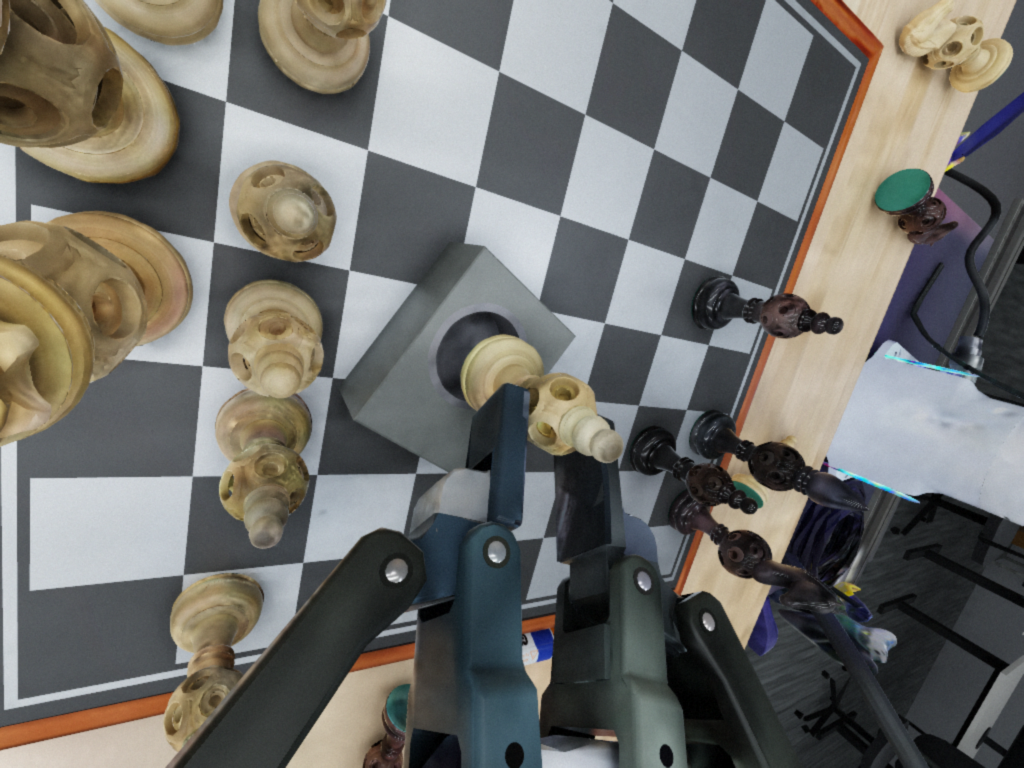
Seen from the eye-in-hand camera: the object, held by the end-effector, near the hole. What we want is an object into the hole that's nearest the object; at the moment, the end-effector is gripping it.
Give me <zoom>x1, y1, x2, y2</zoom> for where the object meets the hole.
<zoom>380, 230, 760, 610</zoom>
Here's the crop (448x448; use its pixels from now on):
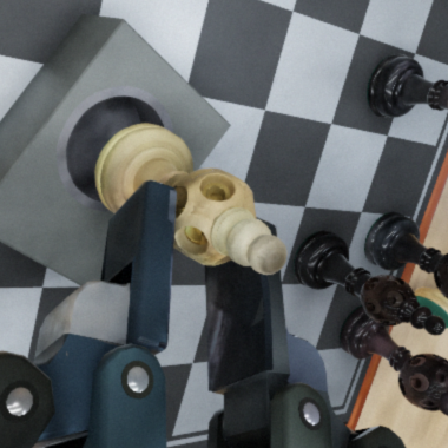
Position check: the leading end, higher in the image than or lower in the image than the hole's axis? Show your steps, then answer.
Leading end at [138, 170], hole at [118, 150]
Gap along the axis ≈ 2.4 mm
Pushed straight in, it lands at [135, 168]
Its miss has a component of 19.7 px toward the bottom of the picture
Scale that way ≈ 3.23 px/mm
Offset = 19.7 / 3.23 = 6.1 mm
Answer: Lower
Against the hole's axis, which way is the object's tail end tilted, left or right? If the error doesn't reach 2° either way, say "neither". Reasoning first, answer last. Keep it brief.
Leading end at [138, 170]
50 mm back along its center line: [229, 229]
If it were straight, that would be at [239, 236]
The difference has a component of 9.7 px left
At about 3.92 px/mm, that's 9.7 / 3.92 = 2.5 mm
Its tail end leans asin(2.5 / 50) = 3° that way, so its leading end points right
Answer: Left
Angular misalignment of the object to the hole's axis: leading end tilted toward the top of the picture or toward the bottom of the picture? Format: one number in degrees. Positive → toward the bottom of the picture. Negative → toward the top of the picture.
3
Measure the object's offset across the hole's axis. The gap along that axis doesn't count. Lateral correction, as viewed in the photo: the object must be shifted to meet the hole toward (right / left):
Left
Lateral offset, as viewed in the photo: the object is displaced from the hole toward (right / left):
Right
